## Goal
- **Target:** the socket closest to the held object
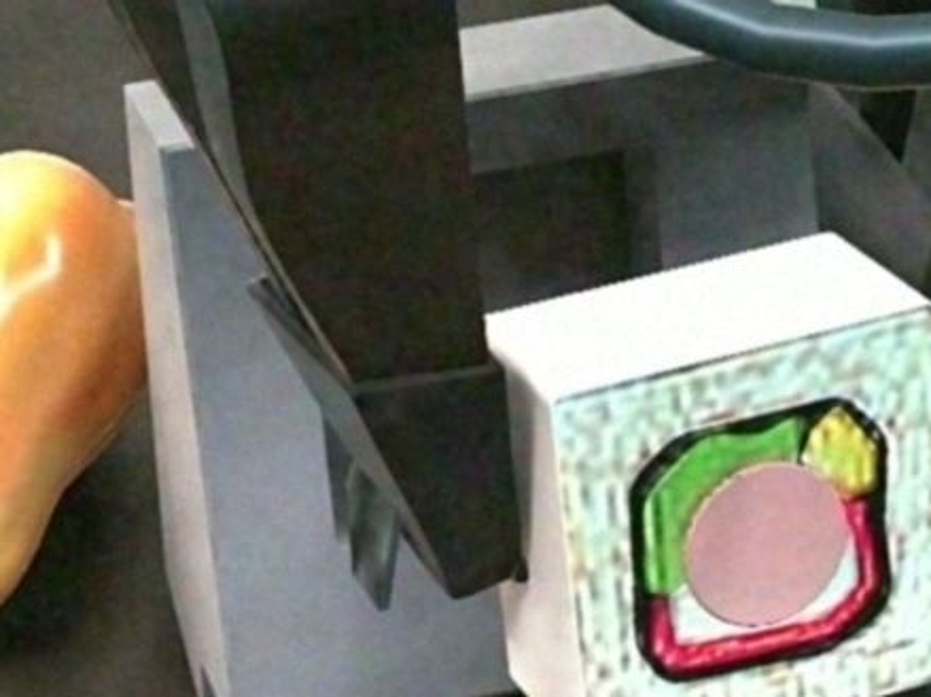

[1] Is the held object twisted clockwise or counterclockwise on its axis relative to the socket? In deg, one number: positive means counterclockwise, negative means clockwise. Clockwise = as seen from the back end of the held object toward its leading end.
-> +1.3
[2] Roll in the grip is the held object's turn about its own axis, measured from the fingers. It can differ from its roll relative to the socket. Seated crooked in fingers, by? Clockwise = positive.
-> +1.6°
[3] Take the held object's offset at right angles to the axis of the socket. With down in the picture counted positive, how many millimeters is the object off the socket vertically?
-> -9 mm
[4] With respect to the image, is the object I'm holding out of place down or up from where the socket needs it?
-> up
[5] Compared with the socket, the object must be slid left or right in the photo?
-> Left
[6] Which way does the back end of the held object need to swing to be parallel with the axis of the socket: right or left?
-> Left
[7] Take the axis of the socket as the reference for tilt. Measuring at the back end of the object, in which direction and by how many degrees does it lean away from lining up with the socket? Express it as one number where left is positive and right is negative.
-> -6.1°
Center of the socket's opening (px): [492, 347]
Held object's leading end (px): [669, 456]
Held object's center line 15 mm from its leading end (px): [733, 515]
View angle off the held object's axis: 31.7°
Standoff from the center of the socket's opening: 56 mm
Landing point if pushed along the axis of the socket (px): [518, 265]
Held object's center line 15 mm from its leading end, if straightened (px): [717, 516]
